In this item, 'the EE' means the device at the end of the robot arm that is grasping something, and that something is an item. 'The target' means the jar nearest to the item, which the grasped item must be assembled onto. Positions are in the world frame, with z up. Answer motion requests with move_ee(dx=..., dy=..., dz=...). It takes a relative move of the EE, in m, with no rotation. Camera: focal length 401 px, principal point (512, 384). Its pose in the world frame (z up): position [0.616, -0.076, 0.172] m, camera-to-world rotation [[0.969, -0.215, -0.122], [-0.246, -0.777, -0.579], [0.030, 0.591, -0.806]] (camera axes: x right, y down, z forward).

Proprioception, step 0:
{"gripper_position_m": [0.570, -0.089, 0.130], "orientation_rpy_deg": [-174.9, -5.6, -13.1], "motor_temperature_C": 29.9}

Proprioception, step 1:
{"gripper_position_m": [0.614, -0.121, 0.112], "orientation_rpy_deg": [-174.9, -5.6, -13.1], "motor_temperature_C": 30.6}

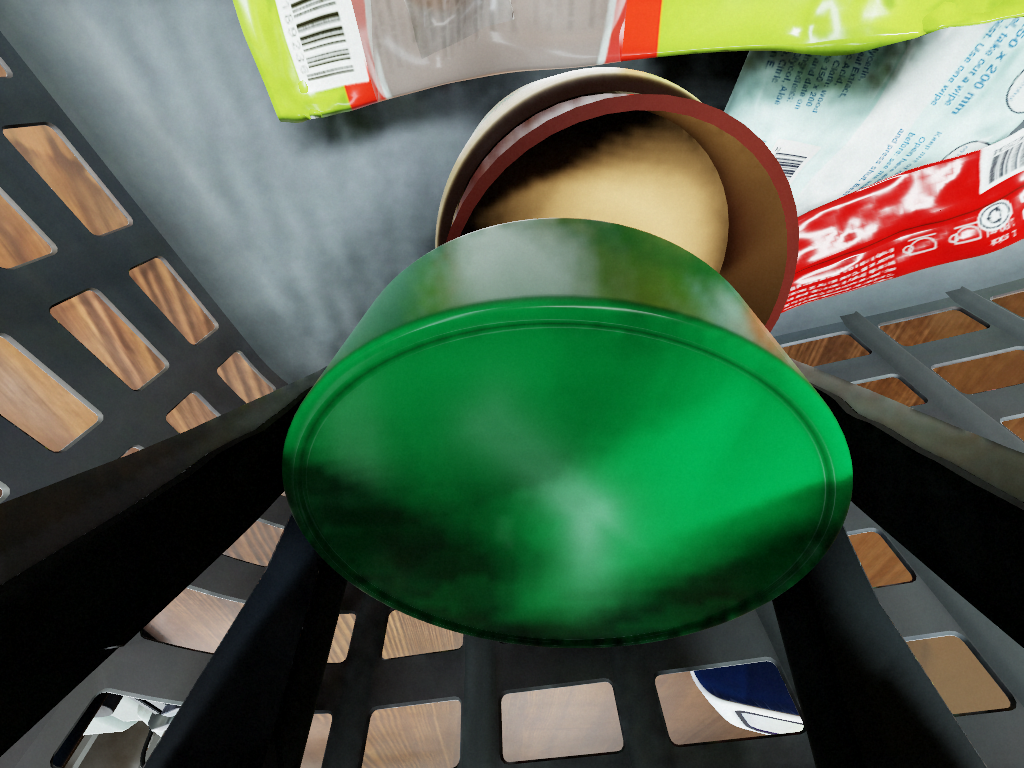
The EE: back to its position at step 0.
move_ee(dx=-0.044, dy=0.032, dz=0.018)

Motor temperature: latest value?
30.6 C

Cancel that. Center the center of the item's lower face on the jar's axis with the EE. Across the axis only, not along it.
move_ee(dx=0.015, dy=0.012, dz=0.000)
